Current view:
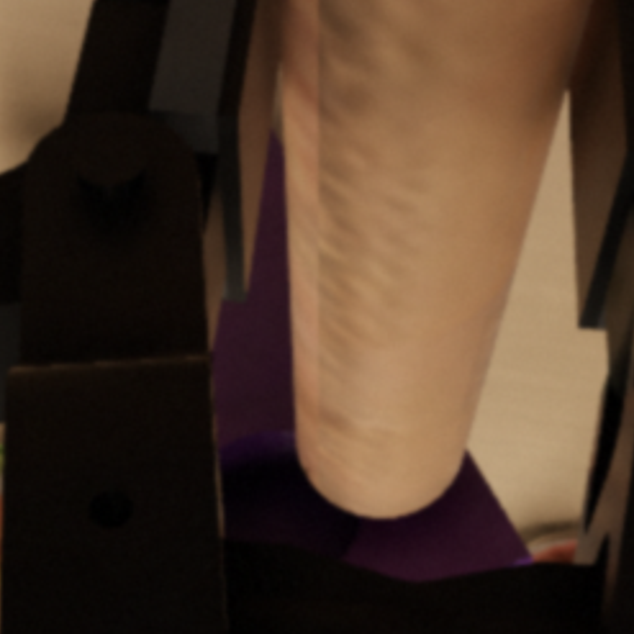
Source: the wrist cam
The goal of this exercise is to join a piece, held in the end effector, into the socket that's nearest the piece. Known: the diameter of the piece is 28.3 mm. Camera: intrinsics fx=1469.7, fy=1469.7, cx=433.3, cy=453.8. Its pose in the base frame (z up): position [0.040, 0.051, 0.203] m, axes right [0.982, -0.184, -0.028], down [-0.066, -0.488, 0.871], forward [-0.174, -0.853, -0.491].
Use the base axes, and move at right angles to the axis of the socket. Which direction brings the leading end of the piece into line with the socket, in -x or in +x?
-x
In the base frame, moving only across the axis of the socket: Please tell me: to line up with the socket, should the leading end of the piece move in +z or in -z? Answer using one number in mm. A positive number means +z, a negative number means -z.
9.5
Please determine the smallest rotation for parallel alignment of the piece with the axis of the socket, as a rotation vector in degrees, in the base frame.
[-10, 2, 2]
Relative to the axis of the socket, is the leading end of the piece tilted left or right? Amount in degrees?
1 degree left
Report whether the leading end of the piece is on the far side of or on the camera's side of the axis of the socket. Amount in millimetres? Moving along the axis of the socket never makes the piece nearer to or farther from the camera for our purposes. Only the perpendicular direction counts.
7.5 mm to the far side
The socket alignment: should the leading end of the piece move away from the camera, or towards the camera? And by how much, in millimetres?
7.5 mm towards
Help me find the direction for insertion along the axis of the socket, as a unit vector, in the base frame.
[-0.22, -0.98, 0.00]
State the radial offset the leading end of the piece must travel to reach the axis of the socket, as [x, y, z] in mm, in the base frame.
[-17.0, 3.8, 9.5]
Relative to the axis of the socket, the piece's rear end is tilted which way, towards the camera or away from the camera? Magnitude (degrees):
10 degrees towards
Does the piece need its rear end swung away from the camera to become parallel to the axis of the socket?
Yes
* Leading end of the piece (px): (380, 439)
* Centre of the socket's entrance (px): (274, 506)
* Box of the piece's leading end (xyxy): [295, 361, 464, 520]
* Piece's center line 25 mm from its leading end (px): (387, 383)
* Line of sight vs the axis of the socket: 28 degrees
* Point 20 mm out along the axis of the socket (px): (267, 448)
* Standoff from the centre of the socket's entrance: 7.9 mm
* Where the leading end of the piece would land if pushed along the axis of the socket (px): (380, 462)
